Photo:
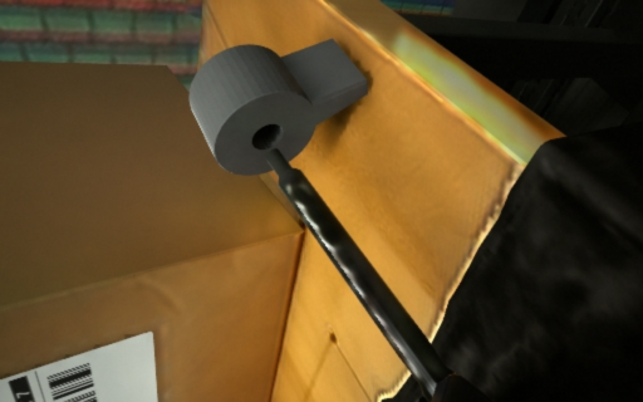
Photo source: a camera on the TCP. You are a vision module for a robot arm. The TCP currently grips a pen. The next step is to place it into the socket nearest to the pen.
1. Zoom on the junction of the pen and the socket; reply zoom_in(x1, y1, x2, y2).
zoom_in(210, 110, 340, 240)
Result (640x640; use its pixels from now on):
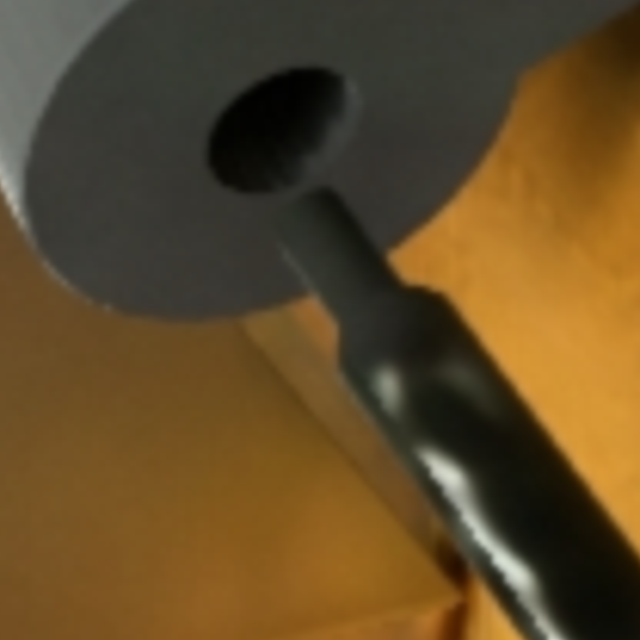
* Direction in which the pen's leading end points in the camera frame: [-0.54, -0.72, 0.43]
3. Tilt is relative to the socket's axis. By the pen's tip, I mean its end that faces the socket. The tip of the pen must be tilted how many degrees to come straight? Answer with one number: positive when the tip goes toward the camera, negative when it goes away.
-4°
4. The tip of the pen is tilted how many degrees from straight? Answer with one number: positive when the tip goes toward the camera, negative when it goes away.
+4°
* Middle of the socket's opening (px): (284, 132)
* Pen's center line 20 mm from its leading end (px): (443, 406)
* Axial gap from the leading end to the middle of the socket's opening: 8.2 mm
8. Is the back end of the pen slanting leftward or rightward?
It slants rightward.
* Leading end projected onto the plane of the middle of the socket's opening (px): (266, 144)
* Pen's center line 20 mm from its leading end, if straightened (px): (418, 412)
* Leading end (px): (307, 217)
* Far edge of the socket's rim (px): (310, 178)
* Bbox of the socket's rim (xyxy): [206, 67, 360, 194]
